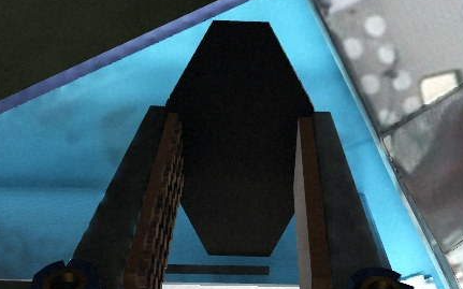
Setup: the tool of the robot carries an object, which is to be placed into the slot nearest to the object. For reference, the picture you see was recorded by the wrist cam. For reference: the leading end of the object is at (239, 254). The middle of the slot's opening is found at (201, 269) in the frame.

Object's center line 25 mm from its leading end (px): (239, 174)
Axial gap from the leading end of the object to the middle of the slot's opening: 4.2 mm
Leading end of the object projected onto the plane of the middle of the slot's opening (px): (239, 268)
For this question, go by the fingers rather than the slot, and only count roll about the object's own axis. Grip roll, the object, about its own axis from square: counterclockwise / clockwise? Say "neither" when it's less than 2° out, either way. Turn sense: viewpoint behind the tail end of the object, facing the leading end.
neither
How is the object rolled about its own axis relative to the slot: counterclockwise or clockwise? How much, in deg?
1° counterclockwise
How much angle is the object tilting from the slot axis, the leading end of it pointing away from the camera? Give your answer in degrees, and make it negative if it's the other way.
16
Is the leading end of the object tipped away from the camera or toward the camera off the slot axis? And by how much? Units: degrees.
16° away
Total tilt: 16°
